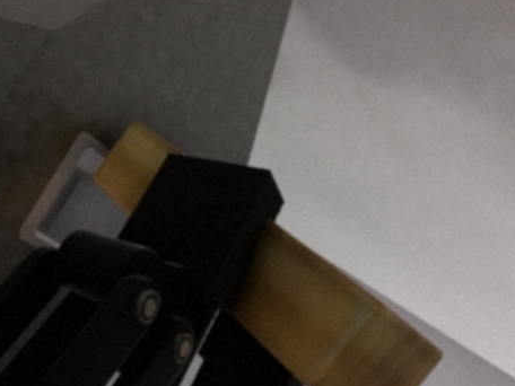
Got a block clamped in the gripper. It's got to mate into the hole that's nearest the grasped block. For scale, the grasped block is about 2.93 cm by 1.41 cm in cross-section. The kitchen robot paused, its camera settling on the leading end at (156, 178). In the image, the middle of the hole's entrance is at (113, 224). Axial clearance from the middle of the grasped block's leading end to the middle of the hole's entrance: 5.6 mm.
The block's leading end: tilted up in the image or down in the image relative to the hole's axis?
Up

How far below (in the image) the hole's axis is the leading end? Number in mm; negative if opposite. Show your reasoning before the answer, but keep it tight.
Leading end at (156, 178), hole at (113, 224)
Gap along the axis ≈ 5.6 mm
Pushed straight in, it lands at (138, 170)
Its miss has a component of 59.1 px up in the image
Scale that way ≈ 4.76 px/mm
Offset = 59.1 / 4.76 = 12.4 mm
So: -12.4

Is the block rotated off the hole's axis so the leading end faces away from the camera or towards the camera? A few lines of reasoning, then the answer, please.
If it were straight, the block would be seen about 49° from end-on
It's seen about 44° from end-on
Its tail end leans 49 - 44 = 5° towards the camera, so its leading end points away from the camera
So: Away

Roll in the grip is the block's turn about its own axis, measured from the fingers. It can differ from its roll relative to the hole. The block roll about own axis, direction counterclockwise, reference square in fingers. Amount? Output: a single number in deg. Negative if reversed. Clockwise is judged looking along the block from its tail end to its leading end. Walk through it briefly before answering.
Across its leading end, its midline runs from (136, 205) to (177, 151)
Square in the fingers, that would run from (131, 201) to (182, 156)
So it's rolled about 16° counterclockwise
So: +16

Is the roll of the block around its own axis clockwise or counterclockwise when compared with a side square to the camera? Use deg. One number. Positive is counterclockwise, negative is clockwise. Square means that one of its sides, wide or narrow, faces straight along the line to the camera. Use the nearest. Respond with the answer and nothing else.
+4

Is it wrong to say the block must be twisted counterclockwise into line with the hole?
Yes

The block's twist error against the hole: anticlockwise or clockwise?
The twist error is anticlockwise.

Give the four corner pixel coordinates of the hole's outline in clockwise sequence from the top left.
(87, 144), (178, 216), (134, 290), (32, 234)

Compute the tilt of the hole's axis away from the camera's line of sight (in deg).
47°

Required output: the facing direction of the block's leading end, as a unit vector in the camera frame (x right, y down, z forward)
[-0.53, -0.46, 0.71]

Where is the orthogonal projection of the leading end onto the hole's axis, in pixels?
(131, 233)
